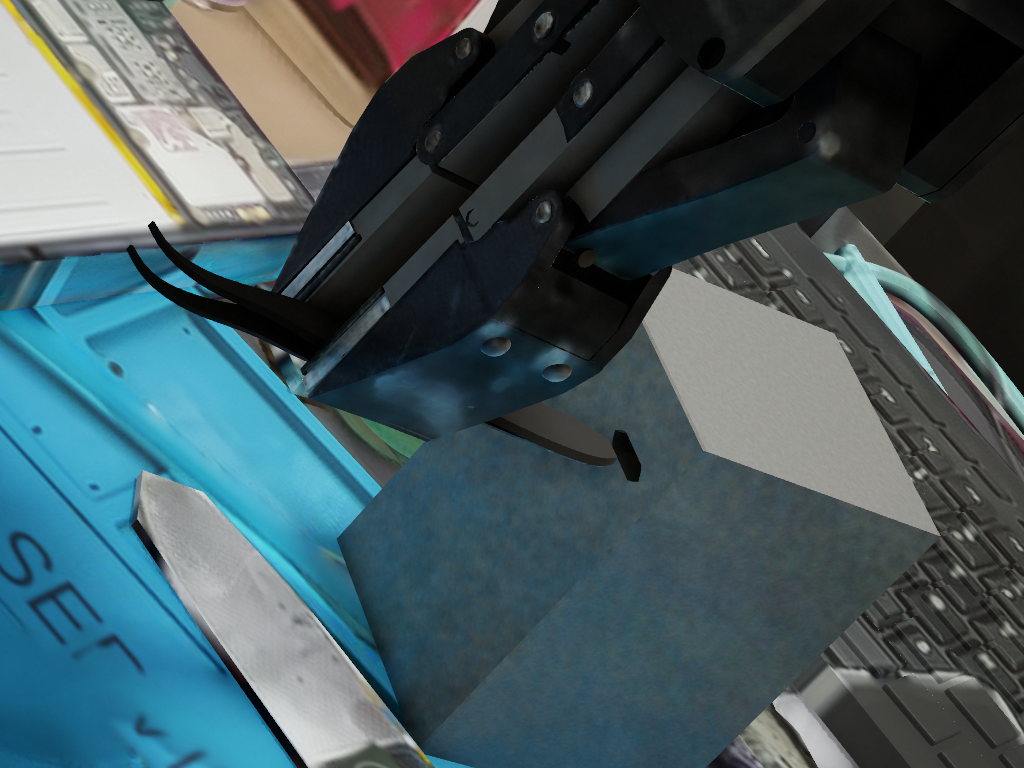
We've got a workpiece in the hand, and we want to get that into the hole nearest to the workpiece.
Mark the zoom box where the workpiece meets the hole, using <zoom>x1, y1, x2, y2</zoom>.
<zoom>400, 310, 690, 600</zoom>
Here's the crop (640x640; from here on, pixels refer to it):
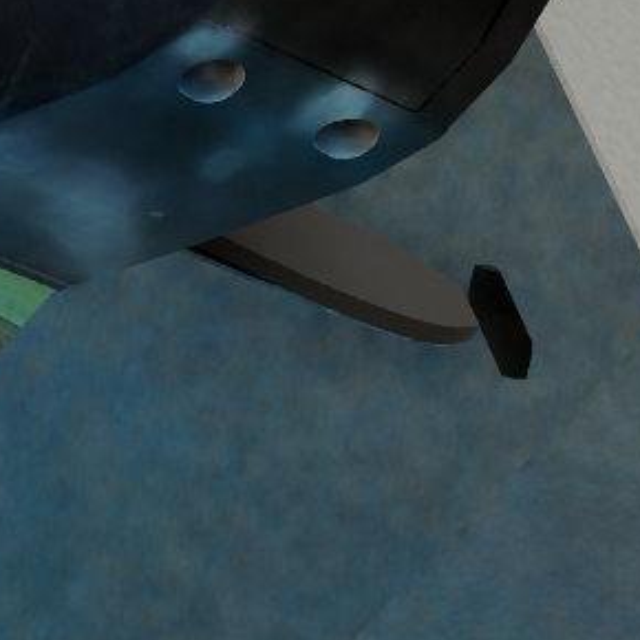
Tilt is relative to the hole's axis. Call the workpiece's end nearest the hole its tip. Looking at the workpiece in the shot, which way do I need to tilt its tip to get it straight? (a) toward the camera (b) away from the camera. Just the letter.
a
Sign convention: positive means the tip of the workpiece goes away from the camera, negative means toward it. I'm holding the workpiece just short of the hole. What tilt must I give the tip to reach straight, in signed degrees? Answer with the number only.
-3
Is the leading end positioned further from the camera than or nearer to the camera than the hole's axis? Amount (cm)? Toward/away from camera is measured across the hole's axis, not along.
0.93 cm nearer
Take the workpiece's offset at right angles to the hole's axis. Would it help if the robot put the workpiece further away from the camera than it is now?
Yes
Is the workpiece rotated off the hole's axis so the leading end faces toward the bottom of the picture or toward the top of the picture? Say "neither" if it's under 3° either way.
neither
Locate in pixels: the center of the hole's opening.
(500, 321)
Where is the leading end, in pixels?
(461, 316)
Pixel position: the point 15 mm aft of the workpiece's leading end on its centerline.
(331, 263)
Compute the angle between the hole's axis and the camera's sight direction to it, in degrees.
49
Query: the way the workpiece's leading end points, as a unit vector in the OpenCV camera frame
[0.69, 0.28, 0.67]
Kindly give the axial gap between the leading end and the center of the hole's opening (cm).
1.19
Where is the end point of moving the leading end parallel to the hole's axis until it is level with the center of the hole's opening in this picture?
(570, 354)
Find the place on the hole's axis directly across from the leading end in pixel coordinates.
(392, 283)
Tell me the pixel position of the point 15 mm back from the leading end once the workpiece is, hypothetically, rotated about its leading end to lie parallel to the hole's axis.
(321, 266)
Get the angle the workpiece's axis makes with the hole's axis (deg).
4
